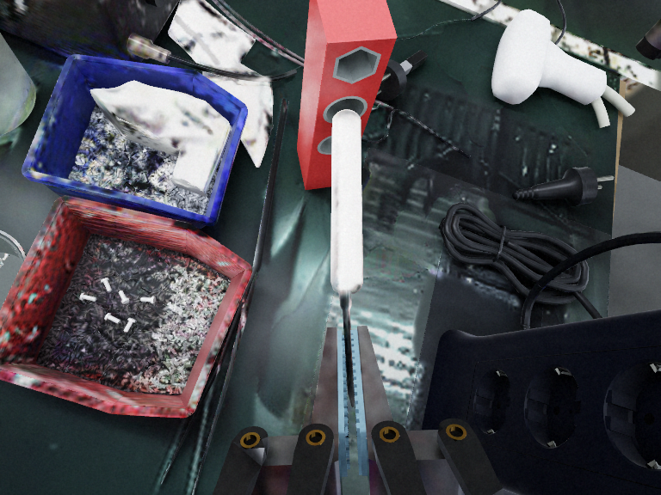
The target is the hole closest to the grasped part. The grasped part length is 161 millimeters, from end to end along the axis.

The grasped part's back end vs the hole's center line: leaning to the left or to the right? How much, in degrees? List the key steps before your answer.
Leading end at (346, 116)
50 mm back along its center line: (347, 191)
If it were straight, that would be at (365, 192)
The difference has a component of 17.1 px to the left
At about 1.81 px/mm, that's 17.1 / 1.81 = 9.4 mm
Its back end leans asin(9.4 / 50) = 11° that way, so its leading end points to the right
Answer: left, 11 degrees
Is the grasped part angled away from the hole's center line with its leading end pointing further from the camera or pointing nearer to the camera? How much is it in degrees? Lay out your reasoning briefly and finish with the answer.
If it were straight, the grasped part would be seen about 57° from end-on
It's seen about 52° from end-on
Its back end leans 57 - 52 = 5° nearer to the camera, so its leading end points further from the camera
Answer: further, 5 degrees
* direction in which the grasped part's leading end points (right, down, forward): [0.00, -0.94, 0.34]
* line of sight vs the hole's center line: 57 degrees
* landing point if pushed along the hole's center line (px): (345, 112)
